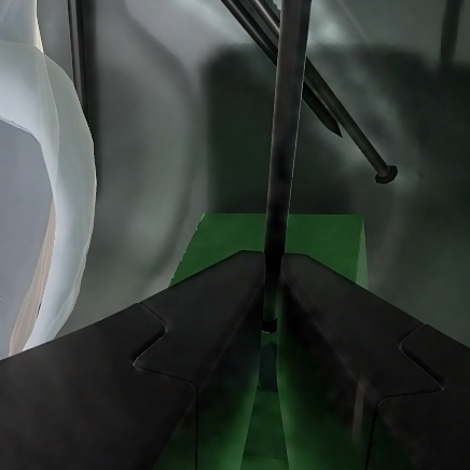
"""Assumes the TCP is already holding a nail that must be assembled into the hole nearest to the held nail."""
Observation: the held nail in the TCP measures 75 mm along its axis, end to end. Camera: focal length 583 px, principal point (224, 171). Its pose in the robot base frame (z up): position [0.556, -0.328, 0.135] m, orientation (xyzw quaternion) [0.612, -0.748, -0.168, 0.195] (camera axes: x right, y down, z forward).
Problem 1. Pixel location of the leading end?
(267, 319)

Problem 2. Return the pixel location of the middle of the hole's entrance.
(278, 366)

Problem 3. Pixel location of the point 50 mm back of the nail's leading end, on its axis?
(289, 84)

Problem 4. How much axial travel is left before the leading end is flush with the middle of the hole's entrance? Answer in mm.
12 mm

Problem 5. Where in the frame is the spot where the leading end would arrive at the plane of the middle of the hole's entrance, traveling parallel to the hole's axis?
(276, 365)

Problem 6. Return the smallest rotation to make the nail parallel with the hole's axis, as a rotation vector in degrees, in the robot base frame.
[0, 13, 9]

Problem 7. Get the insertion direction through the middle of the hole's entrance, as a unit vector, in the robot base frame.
[-1.00, 0.00, 0.00]

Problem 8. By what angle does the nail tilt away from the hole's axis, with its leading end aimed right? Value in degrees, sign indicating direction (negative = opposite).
-9

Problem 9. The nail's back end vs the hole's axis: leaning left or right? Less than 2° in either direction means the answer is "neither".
right

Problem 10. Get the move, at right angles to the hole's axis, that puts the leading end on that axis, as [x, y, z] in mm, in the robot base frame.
[0.0, -0.2, 0.1]

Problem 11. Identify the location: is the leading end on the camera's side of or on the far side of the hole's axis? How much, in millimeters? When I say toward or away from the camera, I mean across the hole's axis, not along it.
0 mm

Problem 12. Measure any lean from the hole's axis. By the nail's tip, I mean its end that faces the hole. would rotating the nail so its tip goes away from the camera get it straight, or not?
no
